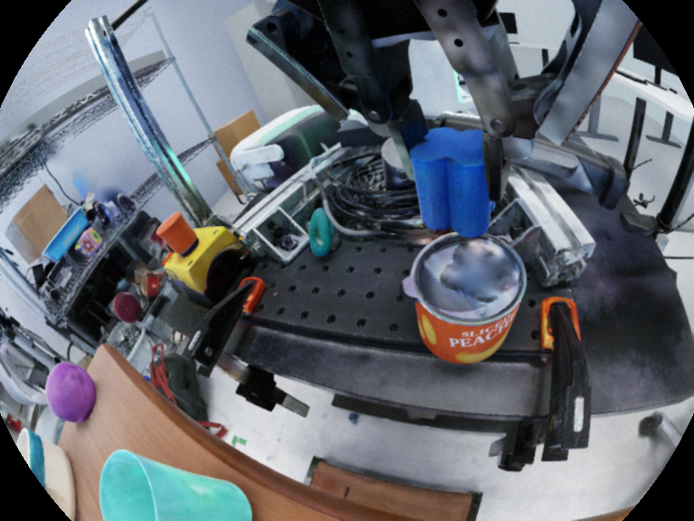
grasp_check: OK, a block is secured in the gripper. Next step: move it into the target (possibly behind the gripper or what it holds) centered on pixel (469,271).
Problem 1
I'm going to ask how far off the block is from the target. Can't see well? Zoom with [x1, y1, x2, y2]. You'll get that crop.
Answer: [290, 80, 620, 410]
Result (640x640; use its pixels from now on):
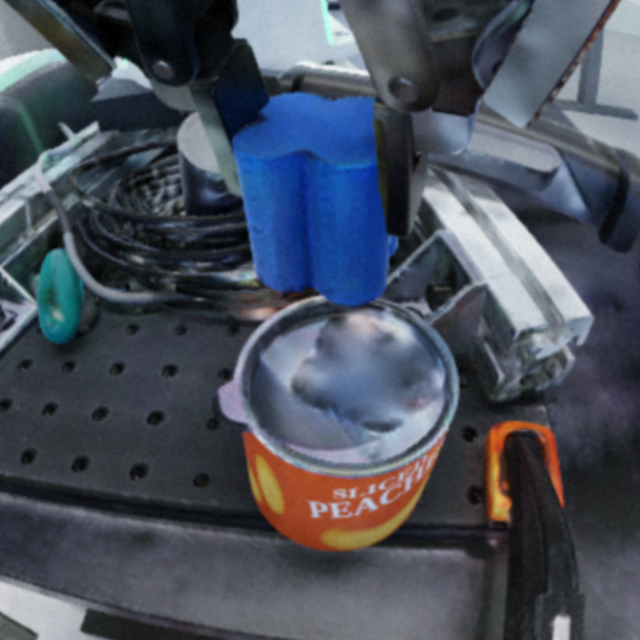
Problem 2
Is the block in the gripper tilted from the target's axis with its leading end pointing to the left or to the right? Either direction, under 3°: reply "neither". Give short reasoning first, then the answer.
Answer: Leading end at x=328, y=254
30 mm back along its center line: x=323, y=159
If it were straight, that would be at x=324, y=157
The difference has a component of 1.1 px to the left
At about 4.03 px/mm, that's 1.1 / 4.03 = 0.3 mm
Its upper end leans asin(0.3 / 30) = 1° that way, so its leading end points to the right
Answer: neither
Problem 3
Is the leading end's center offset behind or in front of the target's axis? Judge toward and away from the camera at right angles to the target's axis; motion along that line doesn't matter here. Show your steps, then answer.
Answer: Leading end at x=328, y=254, target at x=347, y=371
Gap along the axis ≈ 22.6 mm
Pushed straight in, it lands at x=328, y=312
Its miss has a component of 58.2 px away from the viewer
Scale that way ≈ 2.53 px/mm
Offset = 58.2 / 2.53 = 23.0 mm
Answer: behind
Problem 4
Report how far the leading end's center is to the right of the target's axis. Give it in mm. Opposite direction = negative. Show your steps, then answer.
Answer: Leading end at x=328, y=254, target at x=347, y=371
Gap along the axis ≈ 22.6 mm
Pushed straight in, it lands at x=328, y=312
Its miss has a component of 22.0 px to the left
Scale that way ≈ 3.34 px/mm
Offset = 22.0 / 3.34 = 6.6 mm
Answer: -6.6
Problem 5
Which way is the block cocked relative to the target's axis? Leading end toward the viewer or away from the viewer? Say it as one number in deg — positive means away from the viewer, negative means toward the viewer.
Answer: 2
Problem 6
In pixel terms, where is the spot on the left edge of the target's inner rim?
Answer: x=247, y=365
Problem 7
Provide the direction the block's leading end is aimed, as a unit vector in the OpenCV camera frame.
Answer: [0.31, 0.64, 0.70]
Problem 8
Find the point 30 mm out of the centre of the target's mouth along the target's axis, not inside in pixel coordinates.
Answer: x=353, y=289
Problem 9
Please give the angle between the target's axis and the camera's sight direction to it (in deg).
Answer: 39
